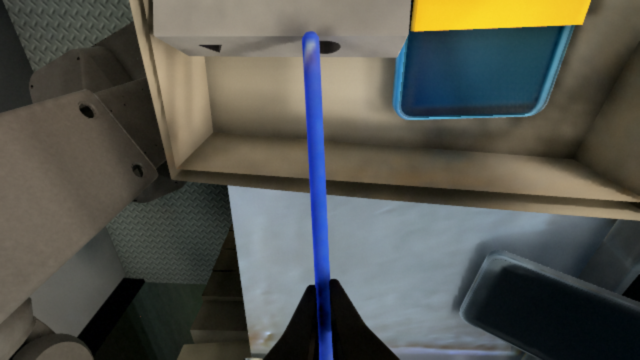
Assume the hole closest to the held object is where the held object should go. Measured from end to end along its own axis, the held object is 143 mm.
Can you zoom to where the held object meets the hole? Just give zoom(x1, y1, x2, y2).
zoom(220, 0, 390, 170)
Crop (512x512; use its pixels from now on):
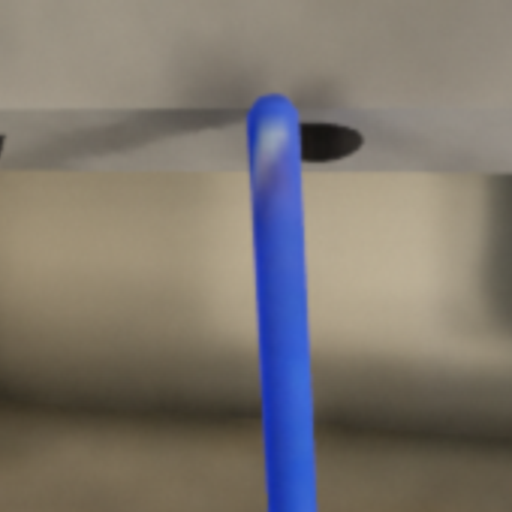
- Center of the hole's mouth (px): (316, 143)
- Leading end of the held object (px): (271, 99)
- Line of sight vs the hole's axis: 71°
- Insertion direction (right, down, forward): [0.04, -0.99, -0.11]
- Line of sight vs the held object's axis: 70°
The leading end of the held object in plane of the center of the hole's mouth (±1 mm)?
Yes
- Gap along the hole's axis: 0.1 mm
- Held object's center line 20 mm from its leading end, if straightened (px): (264, 284)
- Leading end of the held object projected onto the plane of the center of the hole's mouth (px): (271, 97)
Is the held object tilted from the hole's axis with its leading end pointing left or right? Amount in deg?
5° left
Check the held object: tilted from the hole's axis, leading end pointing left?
Yes
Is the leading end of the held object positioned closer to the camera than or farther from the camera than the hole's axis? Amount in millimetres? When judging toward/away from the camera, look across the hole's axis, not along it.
13.7 mm closer
